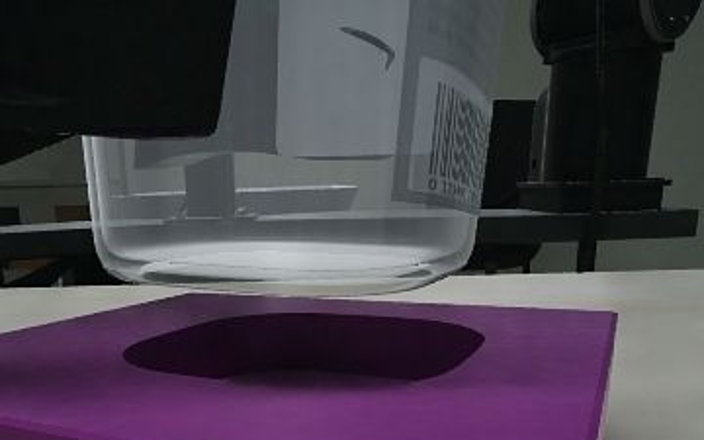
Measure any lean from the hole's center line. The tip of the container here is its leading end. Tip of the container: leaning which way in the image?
Left

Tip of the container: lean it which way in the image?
Right

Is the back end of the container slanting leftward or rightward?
It slants rightward.

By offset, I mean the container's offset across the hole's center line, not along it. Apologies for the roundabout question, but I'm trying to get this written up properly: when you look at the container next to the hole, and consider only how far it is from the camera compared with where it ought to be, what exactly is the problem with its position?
It's too close to the camera

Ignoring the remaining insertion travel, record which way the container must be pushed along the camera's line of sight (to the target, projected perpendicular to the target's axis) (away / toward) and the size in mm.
Away, 2.9 mm

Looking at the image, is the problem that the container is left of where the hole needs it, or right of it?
It's left of it.

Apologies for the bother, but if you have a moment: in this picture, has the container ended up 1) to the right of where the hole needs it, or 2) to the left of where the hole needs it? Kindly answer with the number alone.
2
